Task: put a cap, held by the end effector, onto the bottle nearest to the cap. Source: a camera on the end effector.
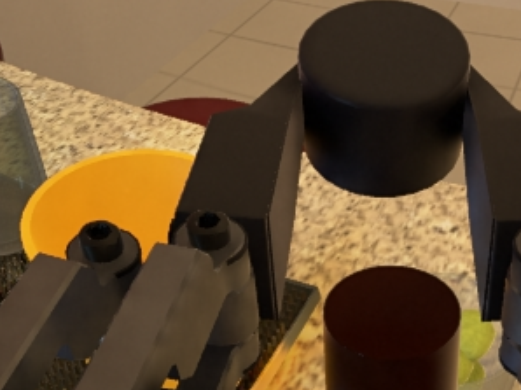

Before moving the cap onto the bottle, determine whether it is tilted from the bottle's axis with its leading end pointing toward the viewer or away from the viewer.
Away

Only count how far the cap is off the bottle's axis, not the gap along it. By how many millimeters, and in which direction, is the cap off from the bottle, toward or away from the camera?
14.8 mm away from the camera

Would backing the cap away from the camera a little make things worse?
Yes

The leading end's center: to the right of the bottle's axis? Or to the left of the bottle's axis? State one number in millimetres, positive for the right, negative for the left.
-2.0

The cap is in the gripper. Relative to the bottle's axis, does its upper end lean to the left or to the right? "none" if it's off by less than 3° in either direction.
none
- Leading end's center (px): x=382, y=138
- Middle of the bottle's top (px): x=392, y=308
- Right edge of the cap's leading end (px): x=462, y=139
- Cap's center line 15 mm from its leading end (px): x=383, y=83
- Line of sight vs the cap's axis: 43.9°
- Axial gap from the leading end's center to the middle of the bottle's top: 33.5 mm
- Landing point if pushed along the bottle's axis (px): x=382, y=260
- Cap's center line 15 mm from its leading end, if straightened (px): x=383, y=73
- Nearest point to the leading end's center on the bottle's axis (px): x=393, y=184
